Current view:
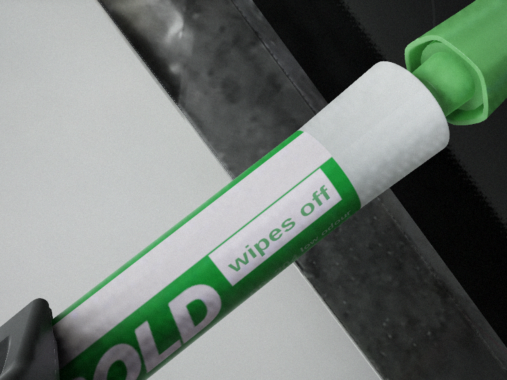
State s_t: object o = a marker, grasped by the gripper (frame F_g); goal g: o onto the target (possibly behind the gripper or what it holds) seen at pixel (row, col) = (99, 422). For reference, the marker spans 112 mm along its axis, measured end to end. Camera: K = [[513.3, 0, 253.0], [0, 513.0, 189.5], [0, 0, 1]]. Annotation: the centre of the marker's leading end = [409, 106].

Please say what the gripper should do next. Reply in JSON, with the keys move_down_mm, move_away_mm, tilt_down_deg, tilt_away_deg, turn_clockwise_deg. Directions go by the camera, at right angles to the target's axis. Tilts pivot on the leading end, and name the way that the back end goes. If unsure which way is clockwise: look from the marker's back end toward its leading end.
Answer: {"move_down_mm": 0.6, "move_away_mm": -0.6, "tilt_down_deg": 0, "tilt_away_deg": -5, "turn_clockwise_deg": 0}
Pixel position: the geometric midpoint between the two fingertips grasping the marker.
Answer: [55, 360]
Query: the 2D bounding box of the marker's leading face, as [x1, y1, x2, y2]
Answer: [372, 60, 450, 149]
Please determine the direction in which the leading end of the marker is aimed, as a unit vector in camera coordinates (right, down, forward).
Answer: [0.79, -0.61, 0.09]
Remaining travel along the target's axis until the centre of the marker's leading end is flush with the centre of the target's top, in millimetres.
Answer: 2 mm
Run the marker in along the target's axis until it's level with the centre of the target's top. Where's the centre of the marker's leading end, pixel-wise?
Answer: [419, 98]
